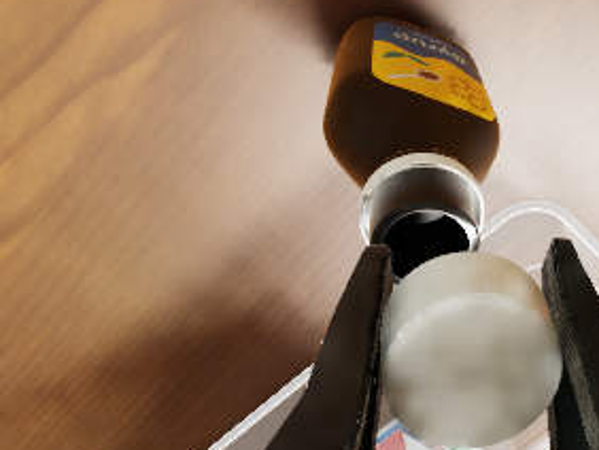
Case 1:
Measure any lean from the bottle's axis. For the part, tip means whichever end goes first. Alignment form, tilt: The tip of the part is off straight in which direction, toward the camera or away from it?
The tip is off straight by 11° away from the camera.
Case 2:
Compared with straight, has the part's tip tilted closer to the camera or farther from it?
Farther from the camera.
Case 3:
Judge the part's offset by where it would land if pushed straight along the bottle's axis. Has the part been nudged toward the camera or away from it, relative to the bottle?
Toward it
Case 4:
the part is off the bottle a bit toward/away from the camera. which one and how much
toward, 3.9 mm
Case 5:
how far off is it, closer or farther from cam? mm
closer, 3.9 mm
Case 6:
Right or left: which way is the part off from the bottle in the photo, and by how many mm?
Right, 5.9 mm
